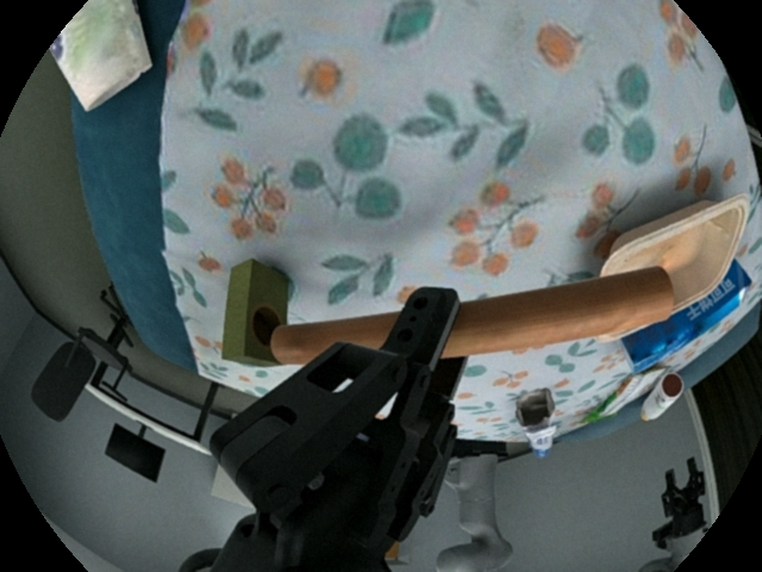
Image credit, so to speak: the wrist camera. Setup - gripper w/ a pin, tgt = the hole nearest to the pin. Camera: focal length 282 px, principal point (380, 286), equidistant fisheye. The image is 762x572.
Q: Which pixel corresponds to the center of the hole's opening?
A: (267, 326)

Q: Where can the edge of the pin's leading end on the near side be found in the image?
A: (269, 348)

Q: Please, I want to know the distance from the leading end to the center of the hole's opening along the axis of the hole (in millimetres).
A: 18

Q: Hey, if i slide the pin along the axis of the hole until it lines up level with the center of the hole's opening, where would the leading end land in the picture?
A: (264, 347)

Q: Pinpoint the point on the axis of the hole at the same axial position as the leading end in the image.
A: (285, 322)

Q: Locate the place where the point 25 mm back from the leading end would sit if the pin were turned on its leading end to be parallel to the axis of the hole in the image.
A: (312, 339)

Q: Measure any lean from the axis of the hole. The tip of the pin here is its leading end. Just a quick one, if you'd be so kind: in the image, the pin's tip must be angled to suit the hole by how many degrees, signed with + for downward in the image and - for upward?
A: +4°

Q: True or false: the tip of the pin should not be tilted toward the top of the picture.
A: True

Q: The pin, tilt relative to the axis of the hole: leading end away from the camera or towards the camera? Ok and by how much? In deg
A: 5° away

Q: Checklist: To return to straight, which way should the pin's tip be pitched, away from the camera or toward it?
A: The tip should be pitched 5° toward the camera.

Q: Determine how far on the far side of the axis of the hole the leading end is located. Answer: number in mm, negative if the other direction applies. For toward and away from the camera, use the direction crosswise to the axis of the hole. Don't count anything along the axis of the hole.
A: -8

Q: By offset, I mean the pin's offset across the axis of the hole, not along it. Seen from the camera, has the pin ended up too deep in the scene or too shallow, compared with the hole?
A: Too shallow
